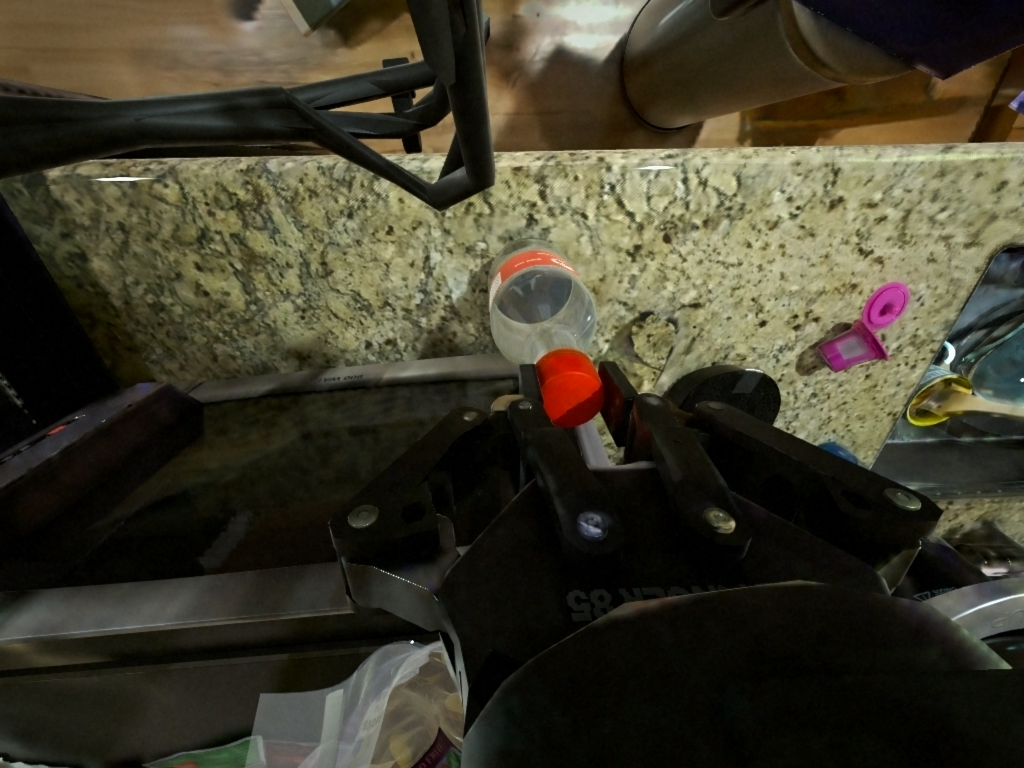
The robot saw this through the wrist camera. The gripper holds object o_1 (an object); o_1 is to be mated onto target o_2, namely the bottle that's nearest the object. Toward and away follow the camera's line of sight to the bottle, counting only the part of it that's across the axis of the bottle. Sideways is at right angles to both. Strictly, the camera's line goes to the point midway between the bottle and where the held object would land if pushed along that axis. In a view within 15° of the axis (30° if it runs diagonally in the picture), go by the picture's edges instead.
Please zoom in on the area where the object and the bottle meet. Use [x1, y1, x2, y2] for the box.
[480, 270, 650, 440]
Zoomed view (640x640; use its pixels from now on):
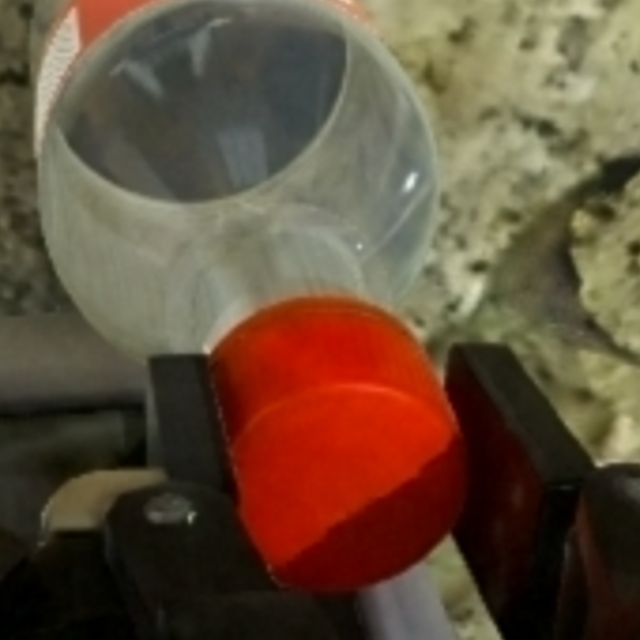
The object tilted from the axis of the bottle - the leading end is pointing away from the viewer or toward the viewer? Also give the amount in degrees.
2° toward
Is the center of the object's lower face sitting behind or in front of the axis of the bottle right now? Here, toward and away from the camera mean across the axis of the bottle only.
In front
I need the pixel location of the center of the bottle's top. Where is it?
(278, 313)
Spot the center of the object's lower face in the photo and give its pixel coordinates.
(313, 405)
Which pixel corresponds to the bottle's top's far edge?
(310, 406)
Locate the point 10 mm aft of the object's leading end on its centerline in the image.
(327, 448)
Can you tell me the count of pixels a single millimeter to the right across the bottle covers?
7.0
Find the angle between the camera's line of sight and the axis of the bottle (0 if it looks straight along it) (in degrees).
26
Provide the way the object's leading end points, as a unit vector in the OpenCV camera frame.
[-0.04, -0.52, 0.86]
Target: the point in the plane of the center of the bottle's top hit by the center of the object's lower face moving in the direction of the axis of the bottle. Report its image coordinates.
(274, 291)
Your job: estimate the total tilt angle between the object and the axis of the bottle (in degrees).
2
